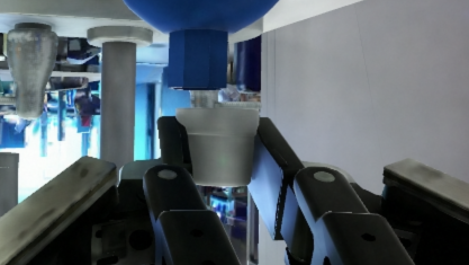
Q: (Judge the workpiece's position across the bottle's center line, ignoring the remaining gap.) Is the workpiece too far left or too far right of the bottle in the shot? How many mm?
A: Right, 6.2 mm
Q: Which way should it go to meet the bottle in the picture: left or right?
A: Left
